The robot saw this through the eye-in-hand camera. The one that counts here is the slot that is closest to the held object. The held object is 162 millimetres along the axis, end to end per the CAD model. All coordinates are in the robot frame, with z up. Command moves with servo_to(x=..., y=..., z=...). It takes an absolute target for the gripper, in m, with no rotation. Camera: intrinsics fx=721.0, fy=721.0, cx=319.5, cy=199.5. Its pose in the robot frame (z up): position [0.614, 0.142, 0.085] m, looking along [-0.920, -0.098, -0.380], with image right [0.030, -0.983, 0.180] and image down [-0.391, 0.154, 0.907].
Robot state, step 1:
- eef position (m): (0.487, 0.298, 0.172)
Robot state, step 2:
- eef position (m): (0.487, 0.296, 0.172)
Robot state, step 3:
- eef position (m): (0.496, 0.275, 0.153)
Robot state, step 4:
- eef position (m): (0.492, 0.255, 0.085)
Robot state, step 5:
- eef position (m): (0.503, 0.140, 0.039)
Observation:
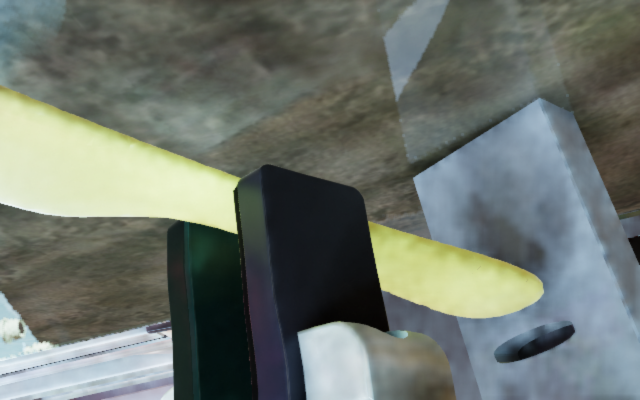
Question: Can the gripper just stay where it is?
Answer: servo_to(x=0.503, y=0.140, z=0.039)
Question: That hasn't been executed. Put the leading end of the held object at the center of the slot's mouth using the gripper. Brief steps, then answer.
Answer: Now at (0.503, 0.140, 0.039)
Move by (-0.010, -0.003, 0.008)
x: 0.503 - 0.010 = 0.493
y: 0.140 - 0.003 = 0.137
z: 0.039 + 0.008 = 0.047
=> servo_to(x=0.493, y=0.137, z=0.047)
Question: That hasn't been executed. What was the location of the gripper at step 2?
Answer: (0.487, 0.296, 0.172)
